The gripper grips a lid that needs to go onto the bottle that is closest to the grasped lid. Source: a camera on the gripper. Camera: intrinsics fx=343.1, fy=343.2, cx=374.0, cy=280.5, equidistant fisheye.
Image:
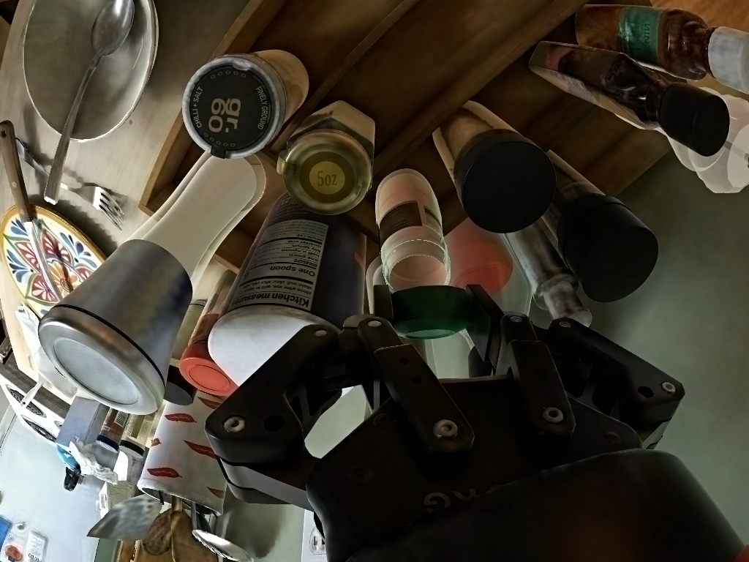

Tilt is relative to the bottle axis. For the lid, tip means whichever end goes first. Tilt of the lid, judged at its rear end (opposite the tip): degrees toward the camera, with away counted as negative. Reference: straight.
-30°
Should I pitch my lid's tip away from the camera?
Yes.
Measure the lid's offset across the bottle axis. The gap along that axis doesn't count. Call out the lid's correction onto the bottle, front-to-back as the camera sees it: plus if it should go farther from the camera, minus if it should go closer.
+3.4 mm
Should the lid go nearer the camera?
No
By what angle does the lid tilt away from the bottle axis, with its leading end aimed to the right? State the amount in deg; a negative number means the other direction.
4
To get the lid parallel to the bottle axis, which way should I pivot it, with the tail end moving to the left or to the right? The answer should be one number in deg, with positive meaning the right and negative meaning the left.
4
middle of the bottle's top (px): x=418, y=279
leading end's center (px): x=426, y=298
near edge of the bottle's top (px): x=414, y=252
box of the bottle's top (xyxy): [385, 252, 450, 302]
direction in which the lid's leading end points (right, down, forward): [-0.03, -0.94, 0.34]
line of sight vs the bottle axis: 40 degrees
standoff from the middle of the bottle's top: 19.3 mm
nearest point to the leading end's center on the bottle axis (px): x=422, y=304
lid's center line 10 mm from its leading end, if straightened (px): x=429, y=313
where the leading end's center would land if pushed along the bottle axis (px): x=422, y=273
